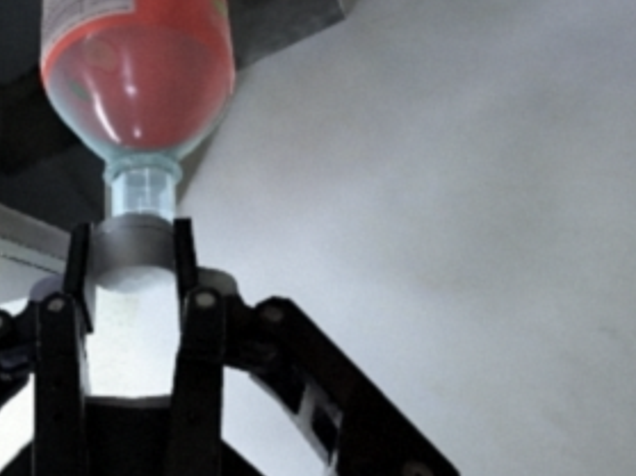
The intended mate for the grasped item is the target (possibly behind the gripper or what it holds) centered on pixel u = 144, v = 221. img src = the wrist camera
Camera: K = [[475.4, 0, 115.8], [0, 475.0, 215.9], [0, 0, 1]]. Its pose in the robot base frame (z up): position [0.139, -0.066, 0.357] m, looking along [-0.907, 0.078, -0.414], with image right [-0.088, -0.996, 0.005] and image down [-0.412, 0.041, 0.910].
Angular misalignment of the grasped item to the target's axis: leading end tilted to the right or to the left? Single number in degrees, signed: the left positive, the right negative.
1
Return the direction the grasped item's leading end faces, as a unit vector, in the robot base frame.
[-0.07, 0.02, -1.00]
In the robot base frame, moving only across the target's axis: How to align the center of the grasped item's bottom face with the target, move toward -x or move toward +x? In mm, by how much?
Can't tell exactly from this view: probably between 11 mm -x and 1 mm -x. A closer look or another angle would help.
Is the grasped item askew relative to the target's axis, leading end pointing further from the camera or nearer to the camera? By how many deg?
further, 4 degrees
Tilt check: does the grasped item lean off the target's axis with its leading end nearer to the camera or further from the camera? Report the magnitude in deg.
further, 4 degrees
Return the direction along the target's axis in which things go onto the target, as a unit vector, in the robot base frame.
[0.00, 0.00, -1.00]
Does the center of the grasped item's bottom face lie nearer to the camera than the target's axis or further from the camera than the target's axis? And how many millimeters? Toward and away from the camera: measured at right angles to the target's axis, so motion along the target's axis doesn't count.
Unclear from this view: probably between 11 mm nearer and 1 mm nearer. I'd look again from closer, or from another side.
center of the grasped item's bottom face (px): [134, 232]
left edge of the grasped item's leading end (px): [94, 233]
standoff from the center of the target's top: 6 mm
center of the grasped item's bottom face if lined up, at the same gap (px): [144, 234]
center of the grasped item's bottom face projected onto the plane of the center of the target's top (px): [133, 218]
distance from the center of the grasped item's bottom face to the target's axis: 5 mm
